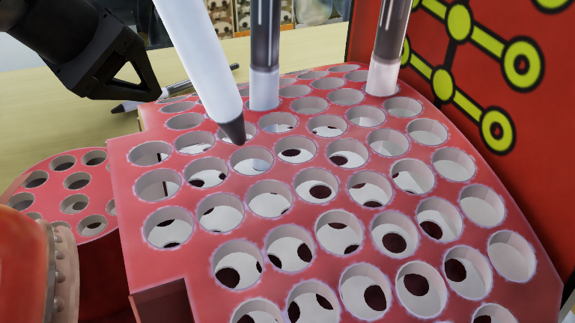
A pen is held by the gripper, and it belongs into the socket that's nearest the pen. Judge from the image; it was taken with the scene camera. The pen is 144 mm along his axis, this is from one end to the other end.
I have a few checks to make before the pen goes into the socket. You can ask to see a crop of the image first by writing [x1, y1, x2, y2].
[170, 50, 330, 210]
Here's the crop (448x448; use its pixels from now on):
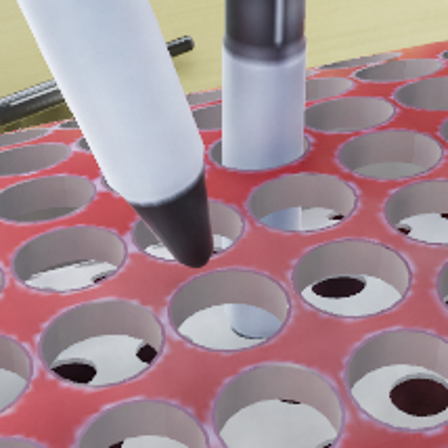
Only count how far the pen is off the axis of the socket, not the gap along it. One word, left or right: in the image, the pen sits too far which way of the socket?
left
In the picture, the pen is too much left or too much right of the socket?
Too much left
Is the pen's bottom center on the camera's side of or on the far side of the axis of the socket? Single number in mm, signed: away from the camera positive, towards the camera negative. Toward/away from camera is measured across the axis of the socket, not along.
-0.9
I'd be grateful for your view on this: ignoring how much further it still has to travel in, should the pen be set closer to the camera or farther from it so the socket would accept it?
farther
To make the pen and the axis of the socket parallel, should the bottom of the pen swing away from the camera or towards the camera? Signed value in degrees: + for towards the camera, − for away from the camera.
0
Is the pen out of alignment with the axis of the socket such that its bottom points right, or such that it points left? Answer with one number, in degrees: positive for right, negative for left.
16
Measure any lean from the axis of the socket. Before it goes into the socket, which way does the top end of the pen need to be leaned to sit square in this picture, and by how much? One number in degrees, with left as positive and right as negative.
-16°
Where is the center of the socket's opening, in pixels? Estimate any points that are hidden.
(230, 309)
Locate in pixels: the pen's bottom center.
(199, 261)
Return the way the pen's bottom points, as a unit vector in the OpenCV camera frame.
[0.26, 0.70, 0.66]
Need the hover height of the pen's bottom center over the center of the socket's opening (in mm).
7.9 mm
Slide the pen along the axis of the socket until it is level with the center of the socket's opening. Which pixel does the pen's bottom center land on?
(203, 316)
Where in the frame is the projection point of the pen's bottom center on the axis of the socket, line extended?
(228, 253)
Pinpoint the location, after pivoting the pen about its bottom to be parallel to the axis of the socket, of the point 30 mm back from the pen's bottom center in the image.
(180, 4)
